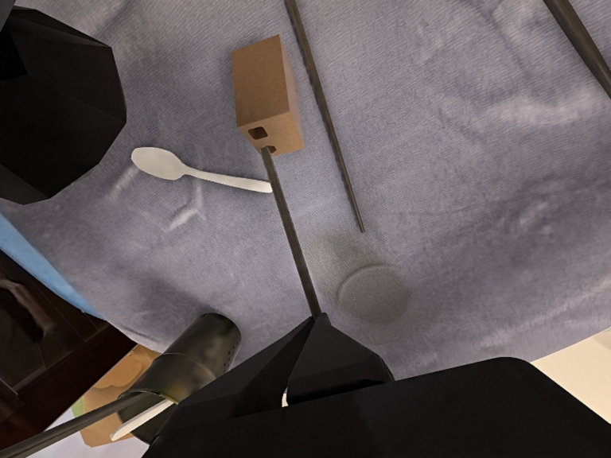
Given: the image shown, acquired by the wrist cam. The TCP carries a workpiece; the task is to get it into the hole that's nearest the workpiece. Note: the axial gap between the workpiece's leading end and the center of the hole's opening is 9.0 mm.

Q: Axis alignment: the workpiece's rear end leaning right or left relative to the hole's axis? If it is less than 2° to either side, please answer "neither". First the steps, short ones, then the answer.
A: Leading end at [264, 148]
50 mm back along its center line: [285, 216]
If it were straight, that would be at [271, 219]
The difference has a component of 14.2 px right
At about 1.59 px/mm, that's 14.2 / 1.59 = 8.9 mm
Its rear end leans asin(8.9 / 50) = 10° that way, so its leading end points left
=> Right
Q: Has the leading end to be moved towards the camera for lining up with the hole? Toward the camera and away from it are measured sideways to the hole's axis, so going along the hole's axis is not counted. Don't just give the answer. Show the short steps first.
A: Leading end at [264, 148], hole at [258, 133]
Gap along the axis ≈ 9.0 mm
Pushed straight in, it lands at [262, 136]
Its miss has a component of 3.4 px away from the camera
Scale that way ≈ 0.99 px/mm
Offset = 3.4 / 0.99 = 3.4 mm
=> Yes
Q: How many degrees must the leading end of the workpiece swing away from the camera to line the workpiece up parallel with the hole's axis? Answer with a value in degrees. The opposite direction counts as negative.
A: -2
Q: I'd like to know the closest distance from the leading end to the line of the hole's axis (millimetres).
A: 4.5
